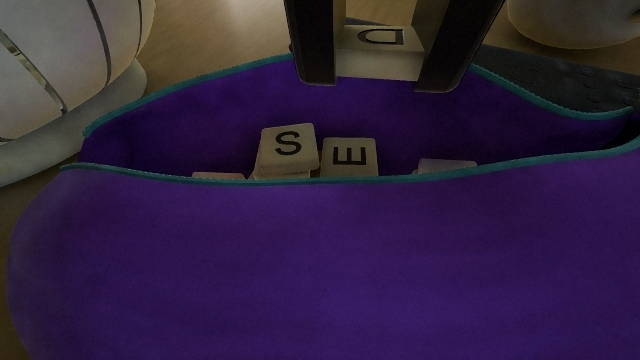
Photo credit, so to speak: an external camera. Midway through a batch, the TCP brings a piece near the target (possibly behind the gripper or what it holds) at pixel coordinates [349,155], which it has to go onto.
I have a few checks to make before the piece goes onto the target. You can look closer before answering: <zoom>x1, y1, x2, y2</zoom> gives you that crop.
<zoom>230, 0, 490, 260</zoom>
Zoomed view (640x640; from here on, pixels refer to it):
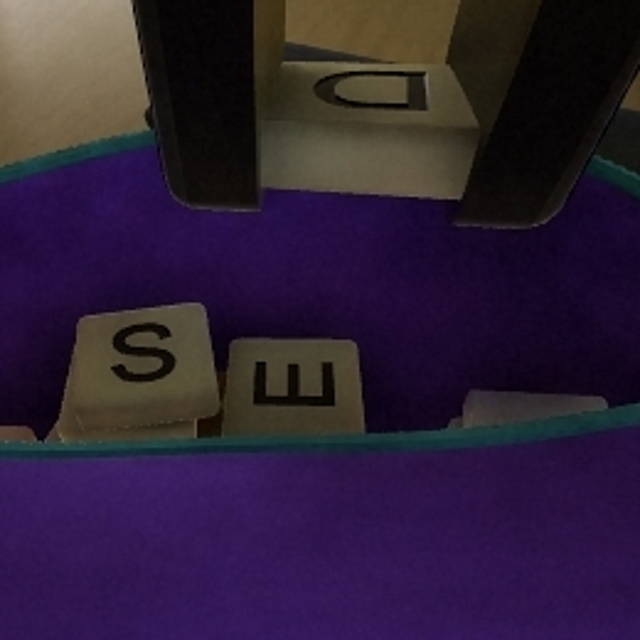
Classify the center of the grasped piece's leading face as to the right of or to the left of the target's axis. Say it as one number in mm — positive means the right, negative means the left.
4.4
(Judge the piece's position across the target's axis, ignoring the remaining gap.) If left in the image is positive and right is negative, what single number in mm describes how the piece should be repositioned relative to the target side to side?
+4.4 mm
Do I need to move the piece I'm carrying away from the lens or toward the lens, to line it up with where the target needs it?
I need to move it away from the lens.
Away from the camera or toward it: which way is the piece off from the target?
toward
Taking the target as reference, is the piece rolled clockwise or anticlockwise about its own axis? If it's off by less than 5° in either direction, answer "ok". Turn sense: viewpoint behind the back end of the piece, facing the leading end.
Clockwise
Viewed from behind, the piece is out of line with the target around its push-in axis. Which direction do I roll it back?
Counterclockwise
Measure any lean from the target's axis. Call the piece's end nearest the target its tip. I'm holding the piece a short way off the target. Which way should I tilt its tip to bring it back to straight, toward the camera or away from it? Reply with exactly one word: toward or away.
away
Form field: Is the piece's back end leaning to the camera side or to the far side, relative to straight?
The back end leans 9° to the far side.
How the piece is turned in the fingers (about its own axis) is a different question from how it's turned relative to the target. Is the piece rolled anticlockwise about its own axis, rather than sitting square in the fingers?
No
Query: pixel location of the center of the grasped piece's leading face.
(359, 152)
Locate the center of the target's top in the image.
(293, 383)
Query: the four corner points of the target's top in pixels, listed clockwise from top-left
(229, 335), (358, 336), (368, 440), (220, 437)
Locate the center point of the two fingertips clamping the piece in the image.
(361, 141)
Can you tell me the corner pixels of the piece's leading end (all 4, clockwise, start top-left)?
(269, 114), (467, 122), (485, 204), (229, 188)
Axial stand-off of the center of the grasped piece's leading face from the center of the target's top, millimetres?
34.0 mm
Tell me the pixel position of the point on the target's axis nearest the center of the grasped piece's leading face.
(310, 131)
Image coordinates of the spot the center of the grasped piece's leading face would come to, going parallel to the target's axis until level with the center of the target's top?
(324, 404)
